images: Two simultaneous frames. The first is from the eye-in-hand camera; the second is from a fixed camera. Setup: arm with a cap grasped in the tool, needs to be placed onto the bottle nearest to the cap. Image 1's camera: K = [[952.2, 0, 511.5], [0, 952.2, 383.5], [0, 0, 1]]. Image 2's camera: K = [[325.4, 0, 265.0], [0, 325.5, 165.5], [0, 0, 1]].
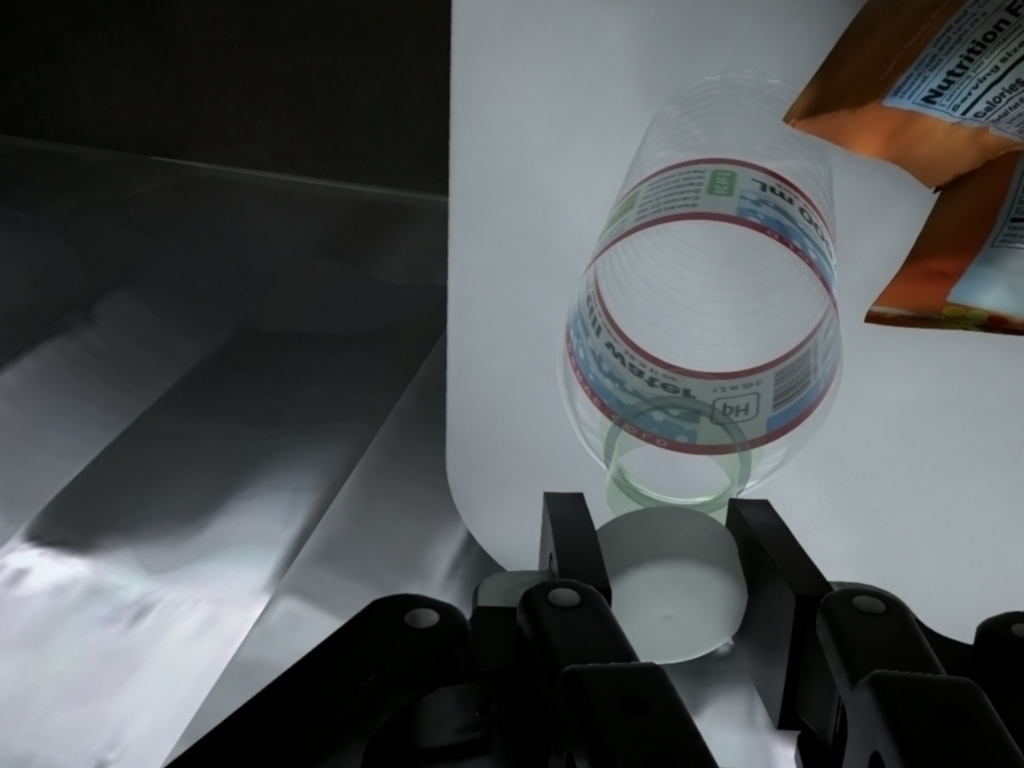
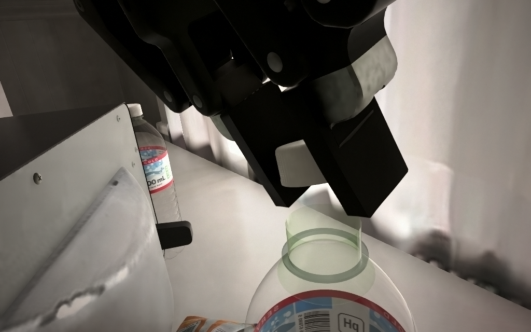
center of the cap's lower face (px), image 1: [657, 563]
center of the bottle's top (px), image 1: [675, 460]
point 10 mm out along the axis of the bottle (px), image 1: [669, 493]
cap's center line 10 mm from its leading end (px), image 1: [665, 609]
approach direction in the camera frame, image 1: [0.26, -0.53, 0.81]
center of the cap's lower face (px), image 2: [325, 174]
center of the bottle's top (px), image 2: [324, 250]
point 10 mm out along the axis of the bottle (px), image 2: [322, 224]
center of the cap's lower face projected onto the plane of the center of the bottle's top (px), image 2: [327, 247]
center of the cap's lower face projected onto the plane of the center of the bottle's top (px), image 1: [675, 470]
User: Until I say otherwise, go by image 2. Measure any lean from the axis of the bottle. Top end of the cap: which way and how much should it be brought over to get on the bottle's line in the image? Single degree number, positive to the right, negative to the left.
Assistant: 10°
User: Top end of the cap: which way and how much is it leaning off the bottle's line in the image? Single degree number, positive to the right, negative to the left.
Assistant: -10°
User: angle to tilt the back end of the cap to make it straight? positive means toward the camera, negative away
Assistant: +13°
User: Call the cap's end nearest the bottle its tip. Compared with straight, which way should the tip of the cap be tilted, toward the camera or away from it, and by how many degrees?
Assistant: Away from the camera, 13°
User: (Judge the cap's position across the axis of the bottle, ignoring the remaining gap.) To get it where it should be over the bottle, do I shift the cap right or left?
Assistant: left
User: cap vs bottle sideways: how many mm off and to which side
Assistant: 1.3 mm, right
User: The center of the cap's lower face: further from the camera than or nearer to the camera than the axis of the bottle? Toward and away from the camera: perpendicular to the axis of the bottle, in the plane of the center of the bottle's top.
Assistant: further
